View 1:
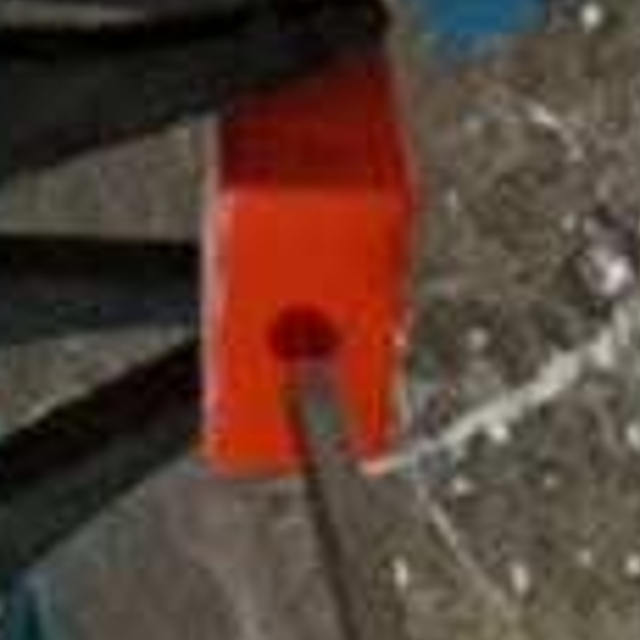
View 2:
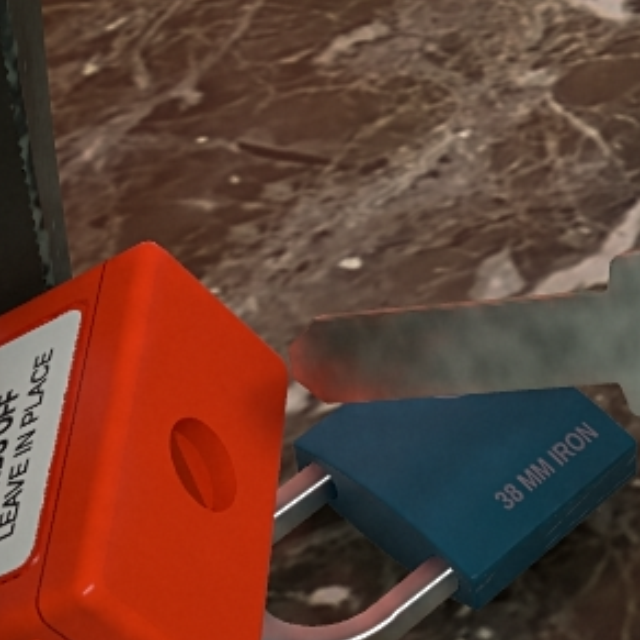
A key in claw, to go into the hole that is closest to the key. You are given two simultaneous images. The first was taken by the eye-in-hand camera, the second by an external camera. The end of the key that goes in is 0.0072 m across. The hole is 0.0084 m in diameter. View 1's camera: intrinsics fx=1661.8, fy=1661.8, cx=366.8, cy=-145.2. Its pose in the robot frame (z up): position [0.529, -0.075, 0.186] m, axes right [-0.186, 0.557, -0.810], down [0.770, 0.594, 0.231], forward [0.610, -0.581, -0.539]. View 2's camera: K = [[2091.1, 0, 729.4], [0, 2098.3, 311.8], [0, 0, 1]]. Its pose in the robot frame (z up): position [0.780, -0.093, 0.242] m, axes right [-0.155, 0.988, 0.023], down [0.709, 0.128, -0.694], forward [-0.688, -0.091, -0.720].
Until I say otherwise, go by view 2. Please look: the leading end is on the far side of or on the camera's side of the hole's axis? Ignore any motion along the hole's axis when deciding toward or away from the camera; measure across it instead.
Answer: Far side
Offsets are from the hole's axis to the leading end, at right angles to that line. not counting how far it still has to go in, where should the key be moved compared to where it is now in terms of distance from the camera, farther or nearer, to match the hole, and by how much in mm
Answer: nearer, 3.6 mm
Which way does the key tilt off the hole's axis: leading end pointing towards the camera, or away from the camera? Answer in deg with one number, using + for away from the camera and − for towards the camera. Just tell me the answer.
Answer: +4
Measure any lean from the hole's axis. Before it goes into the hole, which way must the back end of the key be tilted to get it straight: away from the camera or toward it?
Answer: The back end must be tilted 4° away from the camera.
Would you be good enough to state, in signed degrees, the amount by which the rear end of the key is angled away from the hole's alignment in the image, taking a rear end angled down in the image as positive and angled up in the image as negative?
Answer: +18°
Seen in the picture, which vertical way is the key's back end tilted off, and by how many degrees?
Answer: Down, 18°
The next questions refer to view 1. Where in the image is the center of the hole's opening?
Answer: (305, 336)
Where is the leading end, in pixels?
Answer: (303, 363)
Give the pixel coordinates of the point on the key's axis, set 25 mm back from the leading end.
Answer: (369, 611)
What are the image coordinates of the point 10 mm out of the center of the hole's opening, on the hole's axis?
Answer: (311, 406)
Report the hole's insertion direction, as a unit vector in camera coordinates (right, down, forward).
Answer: [-0.09, -0.45, 0.89]
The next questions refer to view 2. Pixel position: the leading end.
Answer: (295, 361)
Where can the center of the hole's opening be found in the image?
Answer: (203, 464)
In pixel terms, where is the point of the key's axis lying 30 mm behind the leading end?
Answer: (631, 333)
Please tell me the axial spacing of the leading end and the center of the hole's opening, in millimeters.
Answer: 9.8 mm
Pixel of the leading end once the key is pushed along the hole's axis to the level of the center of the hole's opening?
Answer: (201, 407)
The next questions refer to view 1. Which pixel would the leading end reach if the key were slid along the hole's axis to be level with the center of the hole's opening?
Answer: (298, 295)
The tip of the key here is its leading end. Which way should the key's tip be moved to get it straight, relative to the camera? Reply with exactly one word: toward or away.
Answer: away
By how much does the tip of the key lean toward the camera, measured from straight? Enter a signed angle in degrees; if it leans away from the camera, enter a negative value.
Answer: 16°
